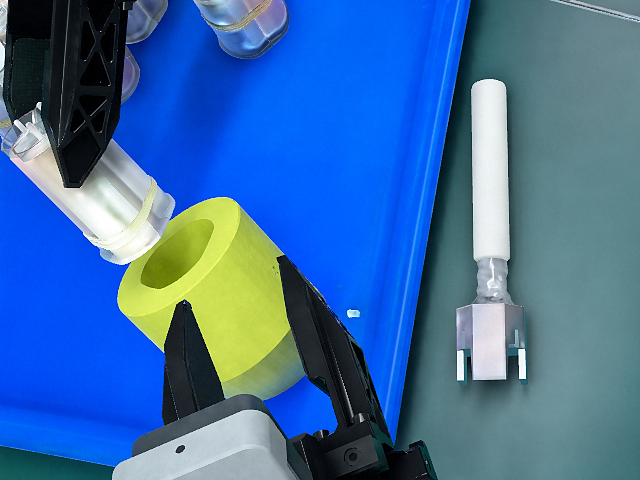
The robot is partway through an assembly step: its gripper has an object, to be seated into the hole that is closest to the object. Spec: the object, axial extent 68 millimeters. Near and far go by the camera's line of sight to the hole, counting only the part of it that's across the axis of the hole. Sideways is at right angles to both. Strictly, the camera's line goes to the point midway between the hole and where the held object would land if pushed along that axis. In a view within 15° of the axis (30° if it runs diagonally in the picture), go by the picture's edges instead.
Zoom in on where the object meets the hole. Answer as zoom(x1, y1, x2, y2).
zoom(0, 50, 280, 330)
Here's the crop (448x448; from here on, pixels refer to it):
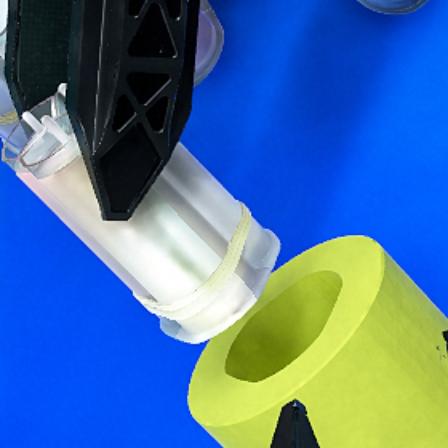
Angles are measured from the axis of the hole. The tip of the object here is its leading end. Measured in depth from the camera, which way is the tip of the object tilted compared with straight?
Away from the camera
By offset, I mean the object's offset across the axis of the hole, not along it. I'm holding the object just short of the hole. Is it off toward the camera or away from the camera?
It's off away from the camera.
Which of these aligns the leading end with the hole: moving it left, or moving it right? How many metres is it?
Right, 0.004 m
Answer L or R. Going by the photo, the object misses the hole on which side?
L
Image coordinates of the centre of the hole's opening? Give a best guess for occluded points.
(283, 327)
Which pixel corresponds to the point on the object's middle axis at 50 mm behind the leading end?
(93, 157)
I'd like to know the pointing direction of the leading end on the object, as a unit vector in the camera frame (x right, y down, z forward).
[0.56, 0.64, 0.52]
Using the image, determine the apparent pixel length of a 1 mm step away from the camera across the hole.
1.6
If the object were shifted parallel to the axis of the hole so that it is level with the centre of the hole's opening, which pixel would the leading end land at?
(266, 333)
